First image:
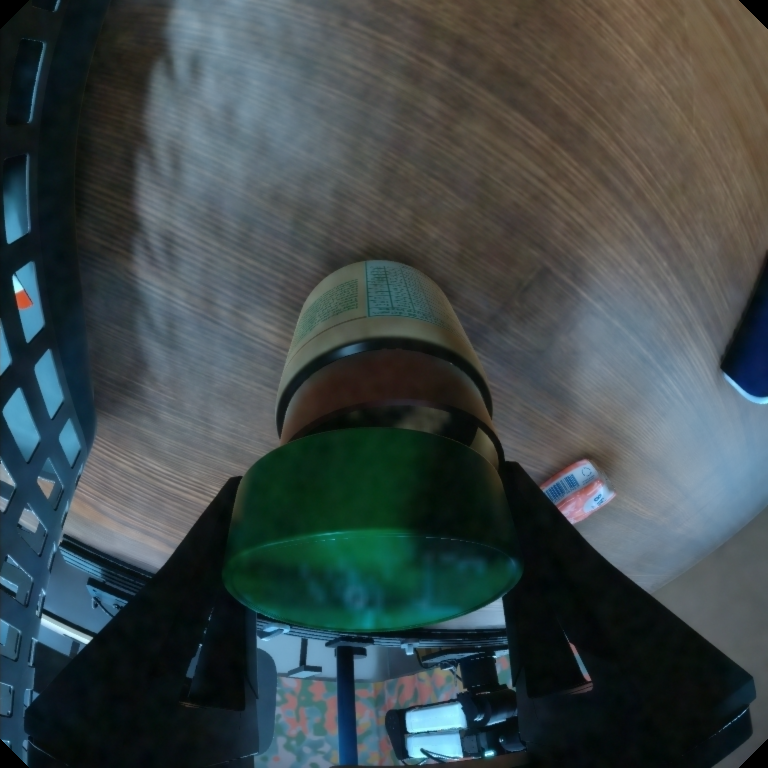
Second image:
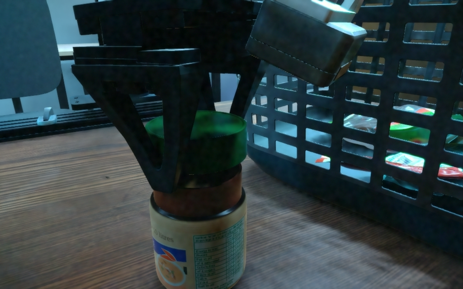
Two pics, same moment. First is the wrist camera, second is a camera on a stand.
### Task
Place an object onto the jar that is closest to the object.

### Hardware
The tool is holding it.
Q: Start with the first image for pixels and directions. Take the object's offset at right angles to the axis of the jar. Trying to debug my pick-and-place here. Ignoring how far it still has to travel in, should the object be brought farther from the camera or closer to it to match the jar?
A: Closer

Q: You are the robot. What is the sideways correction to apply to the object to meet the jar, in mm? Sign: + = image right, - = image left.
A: +5.7 mm

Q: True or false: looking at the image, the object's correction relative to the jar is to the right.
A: True
